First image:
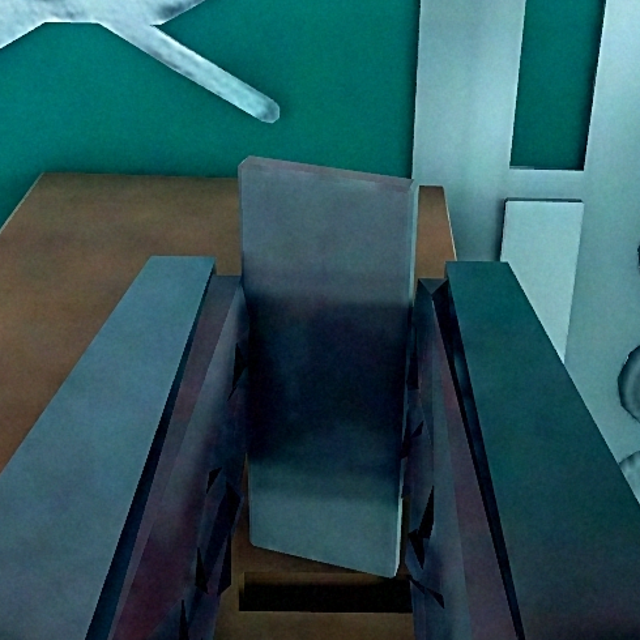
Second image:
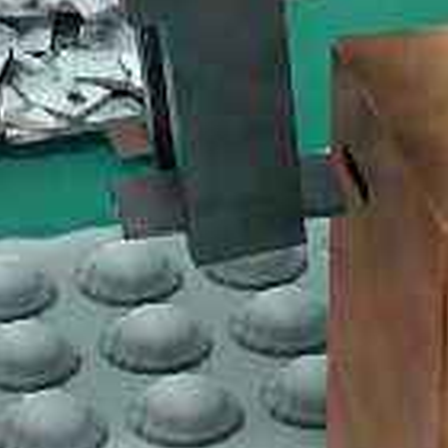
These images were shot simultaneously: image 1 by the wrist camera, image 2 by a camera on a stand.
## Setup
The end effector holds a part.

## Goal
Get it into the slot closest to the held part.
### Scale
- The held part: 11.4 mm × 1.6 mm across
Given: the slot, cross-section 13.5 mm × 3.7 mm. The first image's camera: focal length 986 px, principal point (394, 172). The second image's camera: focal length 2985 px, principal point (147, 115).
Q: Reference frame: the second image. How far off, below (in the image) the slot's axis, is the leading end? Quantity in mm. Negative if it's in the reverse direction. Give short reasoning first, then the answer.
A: Leading end at (338, 183), slot at (355, 174)
Gap along the axis ≈ 2.6 mm
Pushed straight in, it lands at (356, 181)
Its miss has a component of 6.9 px down in the image
Scale that way ≈ 7.06 px/mm
Offset = 6.9 / 7.06 = 1.0 mm
Final answer: 1.0

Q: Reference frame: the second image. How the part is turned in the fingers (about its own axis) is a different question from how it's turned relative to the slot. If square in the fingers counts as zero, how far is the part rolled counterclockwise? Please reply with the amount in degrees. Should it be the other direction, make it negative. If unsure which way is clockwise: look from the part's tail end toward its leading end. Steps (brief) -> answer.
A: Across its leading end, its midline runs from (328, 155) to (348, 211)
Square in the fingers, that would run from (327, 164) to (349, 202)
So it's rolled about 17° clockwise
Final answer: -17

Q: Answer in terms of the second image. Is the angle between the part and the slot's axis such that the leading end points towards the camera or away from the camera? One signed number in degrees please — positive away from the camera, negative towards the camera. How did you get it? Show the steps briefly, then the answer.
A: If it were straight, the part would be seen about 77° from end-on
It's seen about 76° from end-on
Its tail end leans 77 - 76 = 1° towards the camera, so its leading end points away from the camera
Final answer: 1

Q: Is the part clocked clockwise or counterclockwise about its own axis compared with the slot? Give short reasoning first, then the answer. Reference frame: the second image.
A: Across its leading end, its midline runs from (328, 155) to (348, 211)
Matched to the slot, that would run from (327, 164) to (349, 202)
So it's rolled about 16° clockwise
Final answer: clockwise

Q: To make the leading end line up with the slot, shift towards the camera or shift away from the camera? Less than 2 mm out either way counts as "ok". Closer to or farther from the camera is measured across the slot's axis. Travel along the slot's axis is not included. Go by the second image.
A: ok
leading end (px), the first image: (323, 555)
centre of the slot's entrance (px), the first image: (326, 592)
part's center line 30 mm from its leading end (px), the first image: (327, 199)
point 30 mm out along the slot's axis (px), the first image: (336, 242)
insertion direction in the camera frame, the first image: [-0.05, 0.91, 0.41]
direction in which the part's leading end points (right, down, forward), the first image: [-0.04, 0.91, 0.42]
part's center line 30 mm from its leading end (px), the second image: (130, 207)
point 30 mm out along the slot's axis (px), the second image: (148, 198)
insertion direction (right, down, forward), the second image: [0.98, -0.11, 0.17]
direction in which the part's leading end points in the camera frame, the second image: [0.98, -0.11, 0.18]
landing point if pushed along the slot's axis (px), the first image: (323, 581)

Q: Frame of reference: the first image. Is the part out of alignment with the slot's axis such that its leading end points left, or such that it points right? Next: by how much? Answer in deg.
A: right, 1°
